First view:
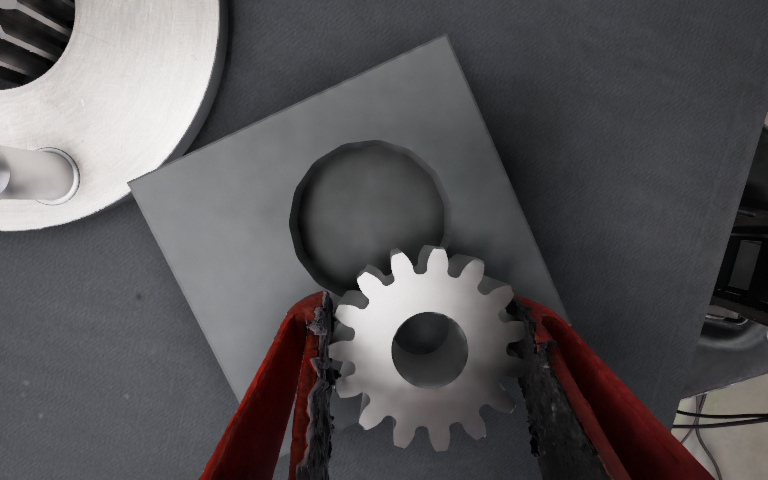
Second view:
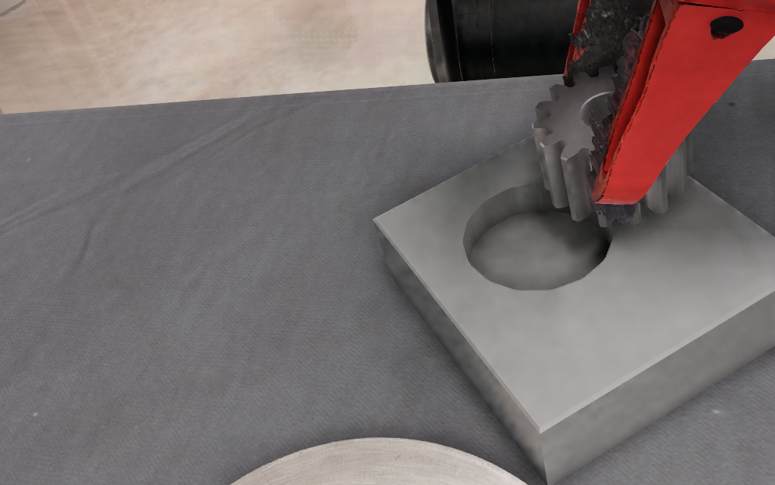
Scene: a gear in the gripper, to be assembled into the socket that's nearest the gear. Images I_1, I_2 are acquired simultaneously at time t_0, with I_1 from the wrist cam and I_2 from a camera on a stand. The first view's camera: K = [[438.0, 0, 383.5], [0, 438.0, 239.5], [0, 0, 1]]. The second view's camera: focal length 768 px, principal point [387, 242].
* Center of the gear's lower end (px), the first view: [420, 325]
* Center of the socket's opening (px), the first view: [371, 222]
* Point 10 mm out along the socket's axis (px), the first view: [370, 224]
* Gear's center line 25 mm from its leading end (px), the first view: [429, 349]
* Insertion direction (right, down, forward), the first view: [-0.02, -0.09, 1.00]
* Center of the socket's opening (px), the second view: [536, 233]
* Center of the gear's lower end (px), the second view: [616, 174]
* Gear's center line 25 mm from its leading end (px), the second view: [608, 111]
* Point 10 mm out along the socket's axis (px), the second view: [533, 209]
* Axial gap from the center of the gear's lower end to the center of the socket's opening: 5 mm
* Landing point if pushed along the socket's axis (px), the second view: [616, 187]
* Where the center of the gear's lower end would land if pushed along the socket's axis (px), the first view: [418, 320]
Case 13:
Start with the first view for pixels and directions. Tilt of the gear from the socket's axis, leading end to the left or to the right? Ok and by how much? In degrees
Right, 1.3°
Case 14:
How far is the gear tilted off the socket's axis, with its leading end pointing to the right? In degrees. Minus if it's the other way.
1.3
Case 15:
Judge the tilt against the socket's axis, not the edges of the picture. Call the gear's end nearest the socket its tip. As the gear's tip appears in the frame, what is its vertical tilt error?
Tip tilted down
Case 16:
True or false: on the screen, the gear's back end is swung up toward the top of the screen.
True
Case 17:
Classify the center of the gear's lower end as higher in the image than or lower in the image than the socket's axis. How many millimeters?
Lower, 27 mm
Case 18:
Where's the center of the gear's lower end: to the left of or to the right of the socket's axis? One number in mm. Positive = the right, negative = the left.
13
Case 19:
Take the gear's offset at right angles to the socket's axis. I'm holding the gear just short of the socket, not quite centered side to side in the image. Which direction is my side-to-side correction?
Leftward.
